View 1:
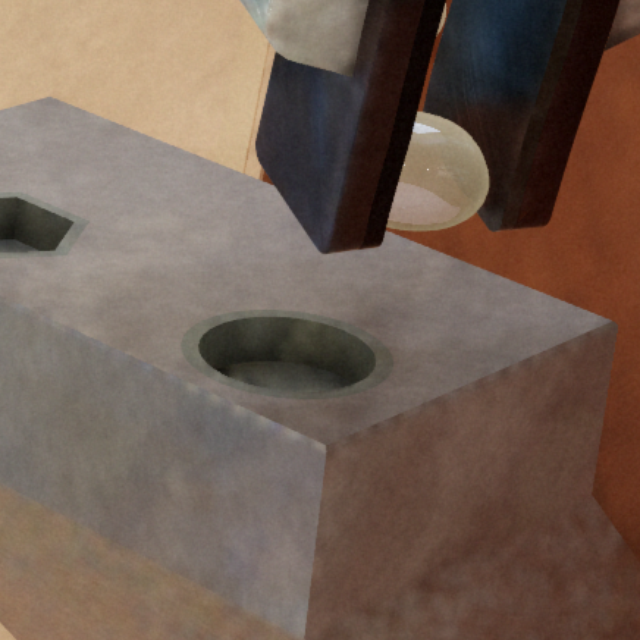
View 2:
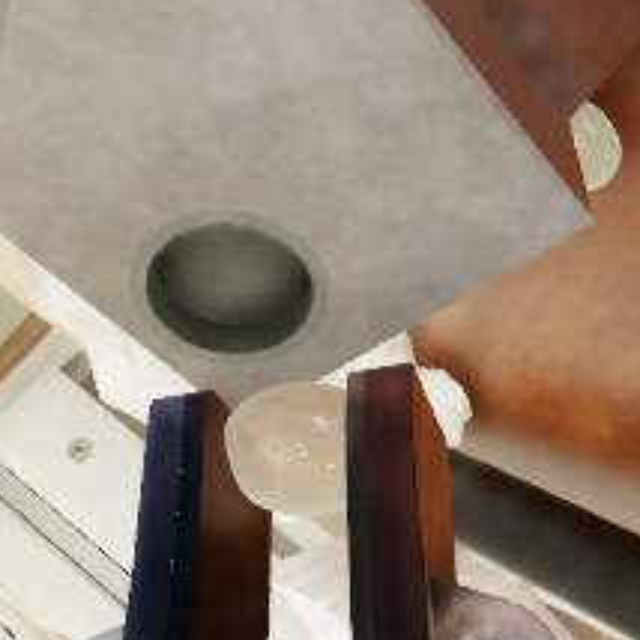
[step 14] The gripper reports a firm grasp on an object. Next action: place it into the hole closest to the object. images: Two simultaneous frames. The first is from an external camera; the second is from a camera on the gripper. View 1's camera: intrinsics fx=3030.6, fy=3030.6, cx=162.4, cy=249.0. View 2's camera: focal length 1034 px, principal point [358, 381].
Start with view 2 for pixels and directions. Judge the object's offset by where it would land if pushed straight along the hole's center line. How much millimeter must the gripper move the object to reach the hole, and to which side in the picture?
11.5 mm to the left

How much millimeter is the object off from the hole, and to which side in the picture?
11.5 mm to the right

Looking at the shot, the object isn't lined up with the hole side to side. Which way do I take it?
Left

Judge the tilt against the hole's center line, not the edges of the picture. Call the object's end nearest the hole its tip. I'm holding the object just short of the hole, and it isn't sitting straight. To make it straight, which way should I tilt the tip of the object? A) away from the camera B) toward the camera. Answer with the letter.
A
